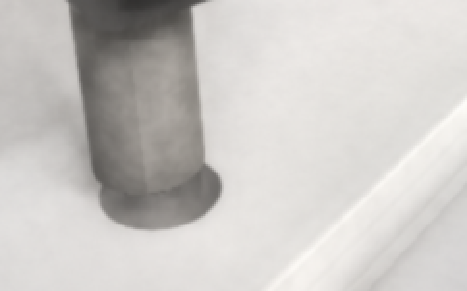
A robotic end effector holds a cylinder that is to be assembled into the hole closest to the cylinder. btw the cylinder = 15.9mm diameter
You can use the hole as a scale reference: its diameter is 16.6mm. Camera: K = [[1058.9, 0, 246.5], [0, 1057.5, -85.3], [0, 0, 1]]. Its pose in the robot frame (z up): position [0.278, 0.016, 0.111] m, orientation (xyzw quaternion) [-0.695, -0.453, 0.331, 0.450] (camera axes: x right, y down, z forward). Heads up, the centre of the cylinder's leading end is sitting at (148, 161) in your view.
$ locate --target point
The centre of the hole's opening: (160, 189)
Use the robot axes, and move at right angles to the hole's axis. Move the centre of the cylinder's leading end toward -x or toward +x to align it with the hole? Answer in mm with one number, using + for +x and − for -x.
3.8
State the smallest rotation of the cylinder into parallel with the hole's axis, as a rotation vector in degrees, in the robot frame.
[-1, -1, 0]
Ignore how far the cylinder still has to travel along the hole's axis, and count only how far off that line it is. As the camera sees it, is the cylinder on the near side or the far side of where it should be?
the far side
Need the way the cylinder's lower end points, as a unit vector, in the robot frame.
[-0.01, 0.01, -1.00]
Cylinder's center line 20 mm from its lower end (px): (134, 38)
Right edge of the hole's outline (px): (221, 181)
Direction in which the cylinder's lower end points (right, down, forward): [0.06, 0.92, 0.39]
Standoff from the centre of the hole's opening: 2.4 mm
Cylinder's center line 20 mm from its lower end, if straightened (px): (135, 36)
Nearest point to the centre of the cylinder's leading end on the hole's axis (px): (159, 175)
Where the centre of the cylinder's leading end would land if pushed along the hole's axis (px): (150, 175)
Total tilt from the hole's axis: 1°
